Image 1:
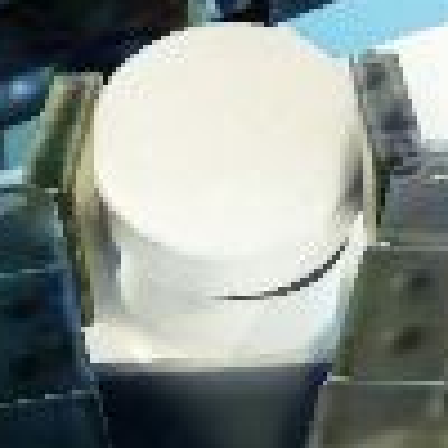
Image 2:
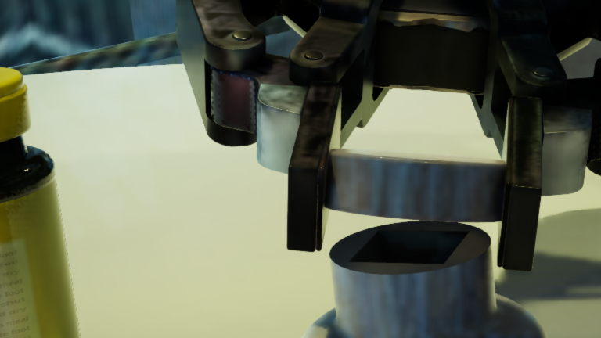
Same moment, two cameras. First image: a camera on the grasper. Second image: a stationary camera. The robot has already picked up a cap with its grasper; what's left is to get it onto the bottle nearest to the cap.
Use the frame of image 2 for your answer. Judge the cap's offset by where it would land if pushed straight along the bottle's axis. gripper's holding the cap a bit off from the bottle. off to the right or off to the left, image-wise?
to the right

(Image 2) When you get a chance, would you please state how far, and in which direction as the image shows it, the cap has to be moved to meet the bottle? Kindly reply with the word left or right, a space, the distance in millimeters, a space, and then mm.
left 2 mm

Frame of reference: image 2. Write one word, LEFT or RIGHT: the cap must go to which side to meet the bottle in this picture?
LEFT

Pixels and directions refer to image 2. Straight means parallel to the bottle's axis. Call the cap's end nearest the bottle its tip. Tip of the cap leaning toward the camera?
Yes

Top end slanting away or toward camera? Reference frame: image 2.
away

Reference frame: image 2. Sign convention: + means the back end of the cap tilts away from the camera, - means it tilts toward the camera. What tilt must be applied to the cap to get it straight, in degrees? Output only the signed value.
-13

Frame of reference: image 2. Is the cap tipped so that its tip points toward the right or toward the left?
Its tip points toward the left.

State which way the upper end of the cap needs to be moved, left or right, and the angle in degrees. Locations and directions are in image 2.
Left, 9 degrees
